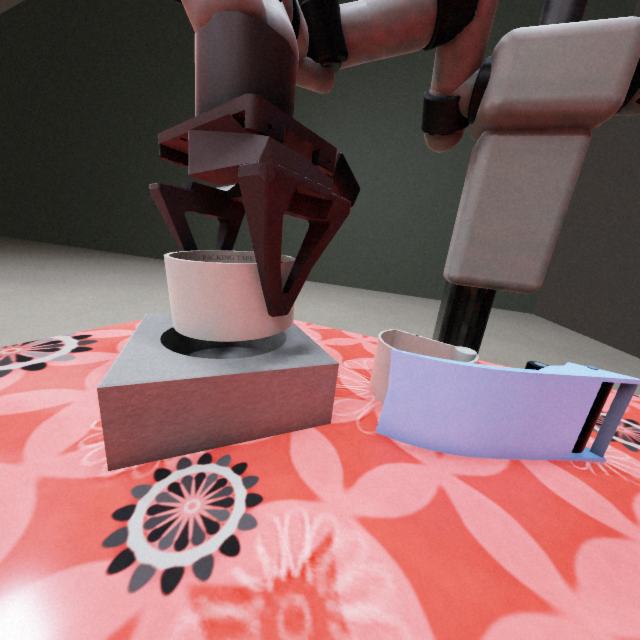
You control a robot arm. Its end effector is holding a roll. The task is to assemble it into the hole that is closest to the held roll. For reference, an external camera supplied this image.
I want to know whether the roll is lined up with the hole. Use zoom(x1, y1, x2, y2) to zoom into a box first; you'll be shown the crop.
zoom(110, 160, 390, 440)
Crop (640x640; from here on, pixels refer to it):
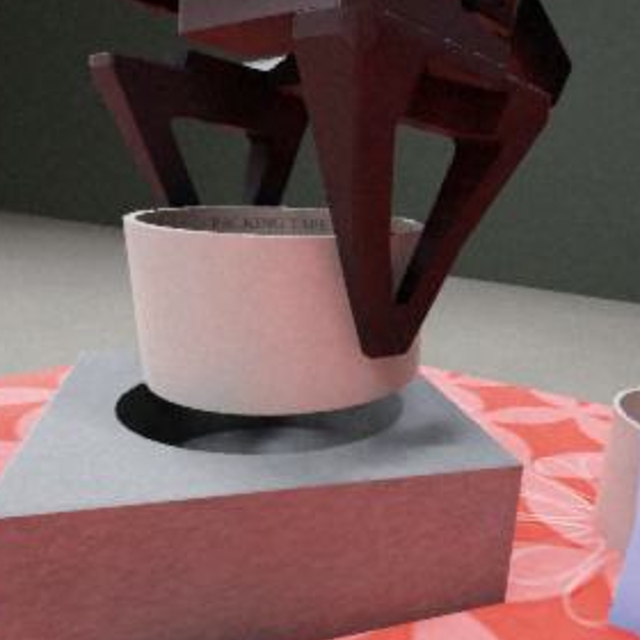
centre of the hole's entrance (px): (271, 398)
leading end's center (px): (291, 362)
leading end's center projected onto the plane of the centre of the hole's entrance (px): (290, 394)
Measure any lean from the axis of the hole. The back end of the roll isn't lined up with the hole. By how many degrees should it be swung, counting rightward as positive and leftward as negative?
+4°
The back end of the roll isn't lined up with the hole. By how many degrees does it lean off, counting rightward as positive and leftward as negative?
-4°
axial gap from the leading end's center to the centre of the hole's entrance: 10.9 mm
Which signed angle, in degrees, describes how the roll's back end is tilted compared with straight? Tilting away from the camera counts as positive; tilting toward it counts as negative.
-3°
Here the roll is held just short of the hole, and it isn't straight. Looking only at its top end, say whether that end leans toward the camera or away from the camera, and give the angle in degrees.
Toward the camera, 3°
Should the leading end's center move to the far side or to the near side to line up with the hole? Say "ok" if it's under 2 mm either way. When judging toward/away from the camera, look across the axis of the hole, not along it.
near side
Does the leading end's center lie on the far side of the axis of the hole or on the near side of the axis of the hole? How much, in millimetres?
3.7 mm to the far side
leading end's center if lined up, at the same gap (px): (271, 365)
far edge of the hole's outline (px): (273, 362)
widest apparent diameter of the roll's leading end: 275 px
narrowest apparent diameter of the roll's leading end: 86 px
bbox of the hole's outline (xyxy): [114, 362, 403, 454]
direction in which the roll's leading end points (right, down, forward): [-0.06, 0.94, 0.32]
